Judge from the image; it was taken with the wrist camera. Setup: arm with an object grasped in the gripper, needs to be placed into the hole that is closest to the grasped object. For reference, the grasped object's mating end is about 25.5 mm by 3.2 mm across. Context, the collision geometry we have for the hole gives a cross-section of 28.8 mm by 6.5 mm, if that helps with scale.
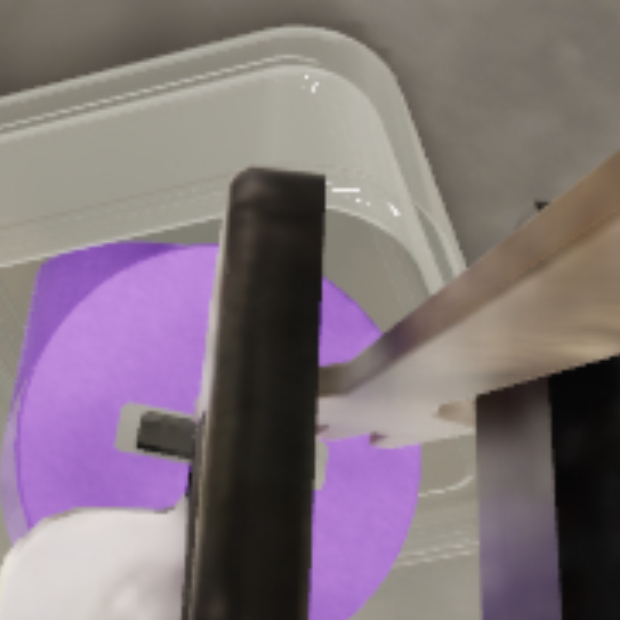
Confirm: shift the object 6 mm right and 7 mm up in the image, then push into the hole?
Not yet. Swing the object's tail end 5 degrees right and 4 degrees up in the image, pivoting on its leading end. Twist it 3 degrees clockwise, as seen from its tail end. Then make that move, and guide it straight in.
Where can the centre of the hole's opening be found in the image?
(222, 445)
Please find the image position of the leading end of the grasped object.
(294, 423)
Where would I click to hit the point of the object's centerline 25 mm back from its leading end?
(325, 409)
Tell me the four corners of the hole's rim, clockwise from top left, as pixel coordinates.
(142, 409), (309, 442), (303, 482), (134, 448)
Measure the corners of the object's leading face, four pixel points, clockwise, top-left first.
(195, 397), (395, 424), (392, 449), (191, 423)
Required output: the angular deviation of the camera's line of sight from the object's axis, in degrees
8
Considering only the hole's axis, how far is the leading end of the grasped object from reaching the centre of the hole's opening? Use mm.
Unclear from nearly end-on: probably 64 to 94 mm. A side view would help.
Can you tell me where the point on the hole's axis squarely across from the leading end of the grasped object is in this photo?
(339, 370)
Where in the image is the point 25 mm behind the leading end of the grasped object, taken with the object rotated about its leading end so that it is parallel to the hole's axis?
(344, 394)
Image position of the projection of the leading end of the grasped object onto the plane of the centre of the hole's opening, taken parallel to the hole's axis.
(188, 485)
